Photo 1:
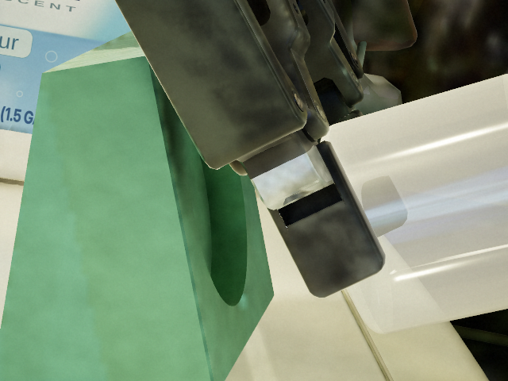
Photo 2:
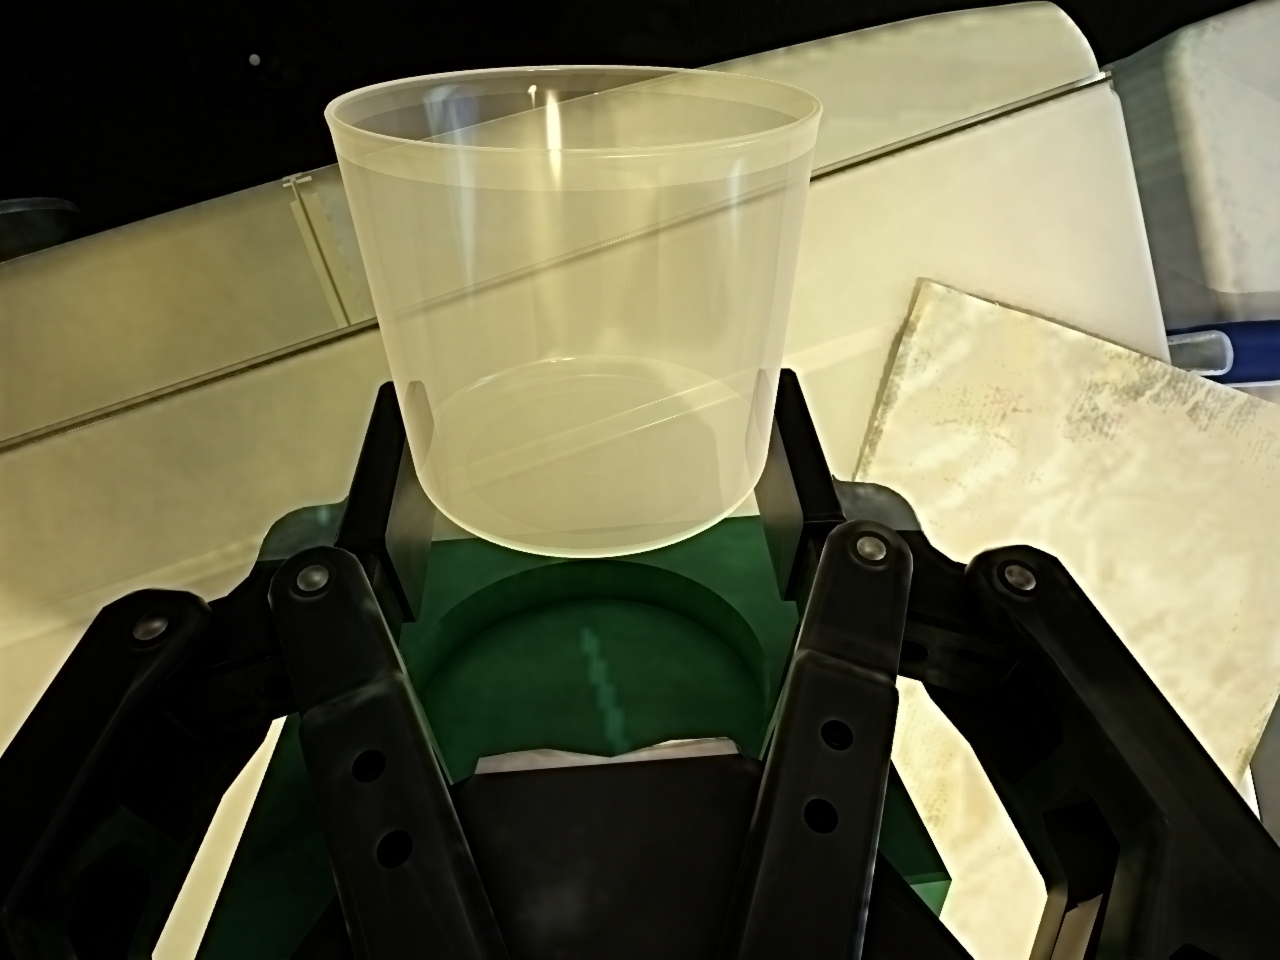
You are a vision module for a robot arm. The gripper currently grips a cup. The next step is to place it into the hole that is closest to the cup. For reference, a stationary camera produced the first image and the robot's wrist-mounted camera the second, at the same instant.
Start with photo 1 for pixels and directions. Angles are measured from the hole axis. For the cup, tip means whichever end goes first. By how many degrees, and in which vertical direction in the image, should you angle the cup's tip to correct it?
6° up
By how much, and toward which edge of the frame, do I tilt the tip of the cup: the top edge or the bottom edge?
6° toward the top edge
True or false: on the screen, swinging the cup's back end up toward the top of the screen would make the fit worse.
True
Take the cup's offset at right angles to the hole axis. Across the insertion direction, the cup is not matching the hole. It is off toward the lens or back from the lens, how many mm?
Toward the lens, 1 mm.
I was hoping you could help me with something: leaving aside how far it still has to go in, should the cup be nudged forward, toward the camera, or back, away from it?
back
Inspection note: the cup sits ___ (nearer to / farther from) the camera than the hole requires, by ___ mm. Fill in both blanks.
Nearer to, 1 mm
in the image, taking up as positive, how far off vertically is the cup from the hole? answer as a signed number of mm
-17 mm
